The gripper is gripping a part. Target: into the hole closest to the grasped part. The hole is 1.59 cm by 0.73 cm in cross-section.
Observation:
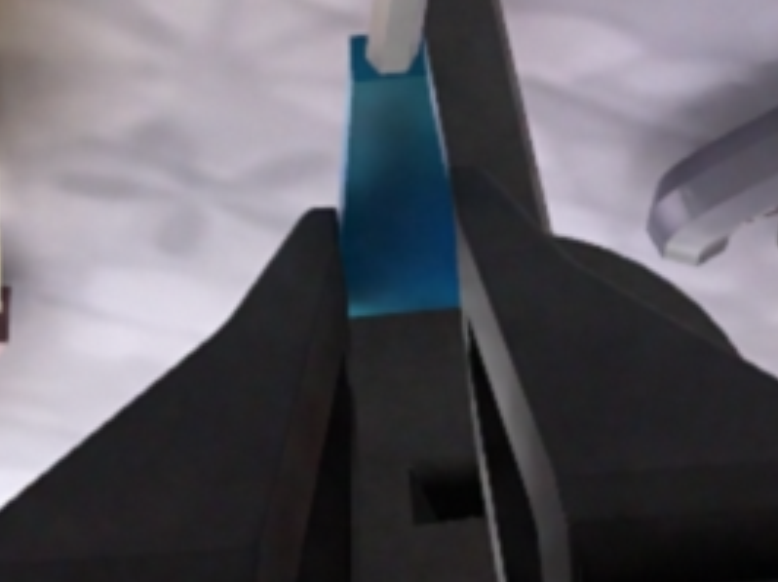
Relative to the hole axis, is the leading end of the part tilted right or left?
Left
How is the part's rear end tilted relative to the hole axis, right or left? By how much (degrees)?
Right, 11°
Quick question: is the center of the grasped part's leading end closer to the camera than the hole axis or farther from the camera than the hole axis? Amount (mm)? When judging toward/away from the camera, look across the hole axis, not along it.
Farther, 9 mm
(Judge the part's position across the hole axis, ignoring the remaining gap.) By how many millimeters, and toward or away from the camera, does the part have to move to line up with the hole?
9 mm toward the camera.
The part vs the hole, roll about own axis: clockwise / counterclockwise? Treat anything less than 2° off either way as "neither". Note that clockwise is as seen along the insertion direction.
neither
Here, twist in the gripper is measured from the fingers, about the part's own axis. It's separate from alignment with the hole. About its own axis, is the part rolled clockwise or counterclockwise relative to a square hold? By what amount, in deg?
Clockwise, 1°
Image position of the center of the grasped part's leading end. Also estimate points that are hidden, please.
(401, 293)
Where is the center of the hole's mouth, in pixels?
(482, 483)
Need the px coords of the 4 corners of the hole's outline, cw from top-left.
(407, 461), (552, 440), (560, 506), (412, 526)
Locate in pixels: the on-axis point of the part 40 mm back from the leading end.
(393, 53)
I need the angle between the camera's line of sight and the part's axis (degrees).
30°
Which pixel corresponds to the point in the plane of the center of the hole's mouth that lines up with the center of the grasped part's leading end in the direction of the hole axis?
(455, 413)
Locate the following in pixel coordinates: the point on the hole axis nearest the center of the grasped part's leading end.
(429, 366)
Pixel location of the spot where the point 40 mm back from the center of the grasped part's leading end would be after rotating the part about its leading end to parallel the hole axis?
(298, 65)
